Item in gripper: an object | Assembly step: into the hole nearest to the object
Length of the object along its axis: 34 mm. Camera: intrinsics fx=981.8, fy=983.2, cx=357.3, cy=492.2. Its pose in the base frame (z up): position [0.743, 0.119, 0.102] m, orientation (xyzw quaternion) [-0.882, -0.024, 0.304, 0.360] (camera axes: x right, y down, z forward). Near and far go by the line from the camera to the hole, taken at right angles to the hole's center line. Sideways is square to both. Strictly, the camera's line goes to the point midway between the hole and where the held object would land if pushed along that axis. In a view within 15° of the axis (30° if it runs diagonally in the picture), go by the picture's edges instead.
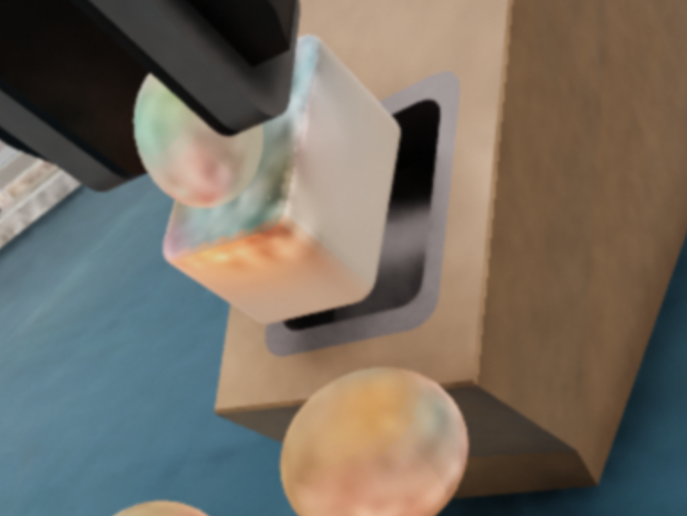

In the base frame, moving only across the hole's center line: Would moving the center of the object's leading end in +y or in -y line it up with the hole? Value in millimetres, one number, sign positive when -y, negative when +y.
-2.3
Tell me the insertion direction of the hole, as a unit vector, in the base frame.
[0.00, 0.46, -0.89]
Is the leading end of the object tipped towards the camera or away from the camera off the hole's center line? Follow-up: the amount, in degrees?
Towards, 3°
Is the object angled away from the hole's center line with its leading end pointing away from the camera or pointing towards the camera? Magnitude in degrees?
Towards, 3°
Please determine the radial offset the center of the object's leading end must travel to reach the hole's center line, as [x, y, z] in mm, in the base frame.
[2.4, 2.3, 1.2]
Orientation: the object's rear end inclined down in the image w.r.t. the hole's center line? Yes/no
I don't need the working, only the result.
No
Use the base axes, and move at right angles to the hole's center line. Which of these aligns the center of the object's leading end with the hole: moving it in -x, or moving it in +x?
+x
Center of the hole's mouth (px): [358, 217]
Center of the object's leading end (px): [330, 227]
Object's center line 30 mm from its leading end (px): [176, 97]
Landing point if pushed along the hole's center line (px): [345, 238]
